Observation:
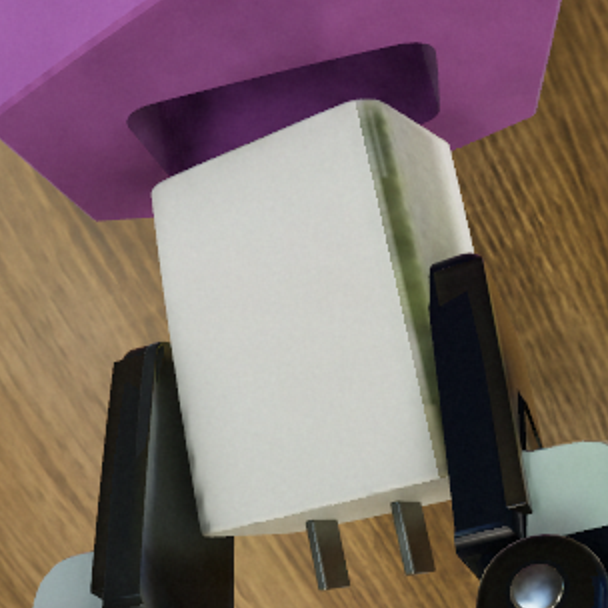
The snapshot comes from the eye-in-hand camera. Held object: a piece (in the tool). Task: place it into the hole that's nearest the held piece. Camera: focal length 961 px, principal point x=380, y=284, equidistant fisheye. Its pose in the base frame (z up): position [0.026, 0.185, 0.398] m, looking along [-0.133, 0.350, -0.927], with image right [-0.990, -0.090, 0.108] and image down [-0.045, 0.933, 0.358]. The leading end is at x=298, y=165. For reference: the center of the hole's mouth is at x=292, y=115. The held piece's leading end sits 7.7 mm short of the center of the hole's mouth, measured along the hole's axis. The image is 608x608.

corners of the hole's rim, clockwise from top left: x=117, y=113, x=438, y=33, x=439, y=120, x=174, y=184
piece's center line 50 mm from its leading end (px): x=362, y=525
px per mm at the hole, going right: 7.1
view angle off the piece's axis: 63 deg
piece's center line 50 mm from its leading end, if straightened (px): x=378, y=524
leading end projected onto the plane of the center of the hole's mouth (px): x=288, y=116

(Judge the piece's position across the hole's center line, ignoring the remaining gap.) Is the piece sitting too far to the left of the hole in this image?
Yes

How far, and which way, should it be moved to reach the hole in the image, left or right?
0.6 mm right

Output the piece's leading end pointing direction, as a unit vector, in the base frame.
[0.18, -0.73, -0.66]

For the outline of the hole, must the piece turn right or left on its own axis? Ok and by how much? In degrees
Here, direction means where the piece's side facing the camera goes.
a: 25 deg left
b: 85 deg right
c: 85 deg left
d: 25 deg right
d

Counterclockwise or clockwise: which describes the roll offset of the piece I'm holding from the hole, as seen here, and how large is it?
Counterclockwise, 25°.

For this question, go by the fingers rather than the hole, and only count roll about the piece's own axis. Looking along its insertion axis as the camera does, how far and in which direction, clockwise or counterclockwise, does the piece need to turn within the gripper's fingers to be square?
It needs to turn 12° clockwise in the fingers.

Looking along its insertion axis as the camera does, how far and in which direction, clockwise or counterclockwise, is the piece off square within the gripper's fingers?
It's 12° counterclockwise off square in the fingers.

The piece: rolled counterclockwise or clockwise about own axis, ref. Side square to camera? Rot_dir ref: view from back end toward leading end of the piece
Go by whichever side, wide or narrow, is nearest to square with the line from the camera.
counterclockwise

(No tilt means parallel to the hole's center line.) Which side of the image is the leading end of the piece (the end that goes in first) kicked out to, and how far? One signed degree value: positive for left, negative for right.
-2°

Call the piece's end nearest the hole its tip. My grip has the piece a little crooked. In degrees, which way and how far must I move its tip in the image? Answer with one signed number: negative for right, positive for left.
2°

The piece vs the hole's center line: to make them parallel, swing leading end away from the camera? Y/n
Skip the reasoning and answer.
no
